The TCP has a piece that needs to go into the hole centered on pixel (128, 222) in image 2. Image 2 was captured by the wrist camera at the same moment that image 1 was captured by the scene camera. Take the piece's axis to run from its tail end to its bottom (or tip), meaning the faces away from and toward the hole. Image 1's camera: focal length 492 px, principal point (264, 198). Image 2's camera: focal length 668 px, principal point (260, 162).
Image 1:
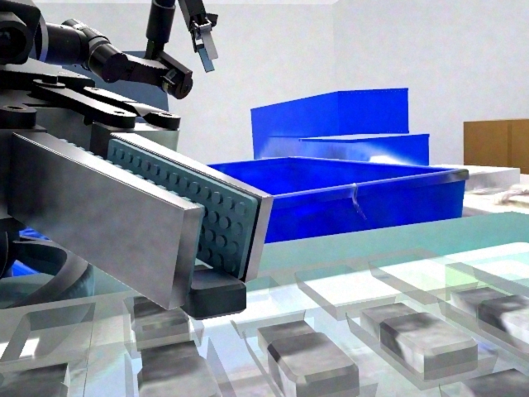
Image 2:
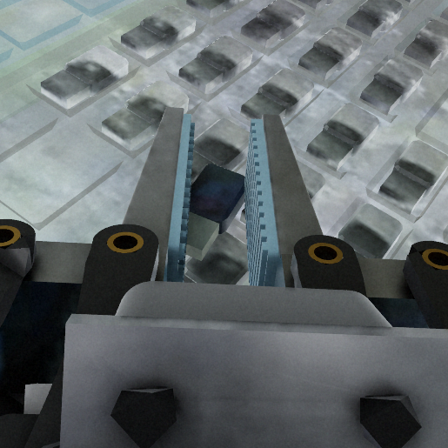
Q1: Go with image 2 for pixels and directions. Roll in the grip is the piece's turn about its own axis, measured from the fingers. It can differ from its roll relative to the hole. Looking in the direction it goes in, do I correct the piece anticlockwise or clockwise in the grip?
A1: anticlockwise
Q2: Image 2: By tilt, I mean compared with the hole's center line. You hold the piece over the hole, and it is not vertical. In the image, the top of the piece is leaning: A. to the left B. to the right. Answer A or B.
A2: A
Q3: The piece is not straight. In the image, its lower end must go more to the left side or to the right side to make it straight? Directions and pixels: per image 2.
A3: left
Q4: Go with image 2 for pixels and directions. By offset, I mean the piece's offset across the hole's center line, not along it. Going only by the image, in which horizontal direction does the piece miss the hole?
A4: Rightward
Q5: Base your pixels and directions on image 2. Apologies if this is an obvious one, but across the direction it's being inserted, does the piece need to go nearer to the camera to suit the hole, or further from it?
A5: further
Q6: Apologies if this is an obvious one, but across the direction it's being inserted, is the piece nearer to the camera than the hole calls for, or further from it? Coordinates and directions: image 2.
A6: nearer
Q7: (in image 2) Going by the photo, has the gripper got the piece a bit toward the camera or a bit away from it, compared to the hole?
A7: A bit toward the camera, 1 mm.
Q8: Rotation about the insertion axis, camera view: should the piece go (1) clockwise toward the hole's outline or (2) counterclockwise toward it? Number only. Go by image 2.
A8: 1
